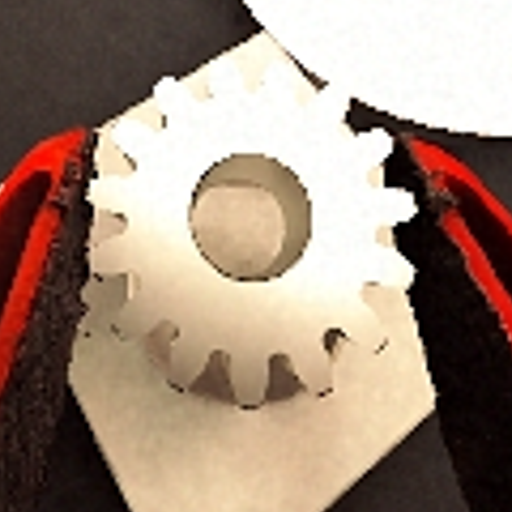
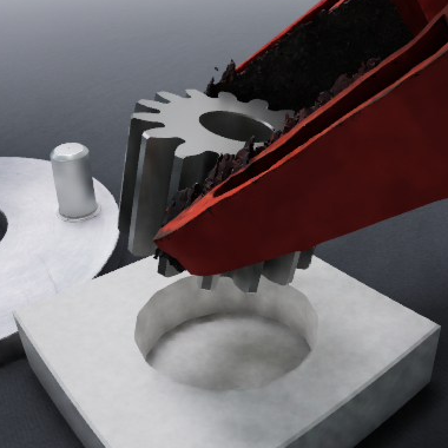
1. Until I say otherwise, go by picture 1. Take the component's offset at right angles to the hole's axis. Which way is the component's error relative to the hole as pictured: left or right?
Left

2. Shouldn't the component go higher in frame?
No

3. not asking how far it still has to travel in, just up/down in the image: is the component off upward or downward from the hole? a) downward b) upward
b

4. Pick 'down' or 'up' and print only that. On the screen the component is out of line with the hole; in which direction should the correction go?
down

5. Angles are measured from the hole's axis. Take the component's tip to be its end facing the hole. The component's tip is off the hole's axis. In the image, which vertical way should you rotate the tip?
Down

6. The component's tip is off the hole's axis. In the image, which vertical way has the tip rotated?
Up
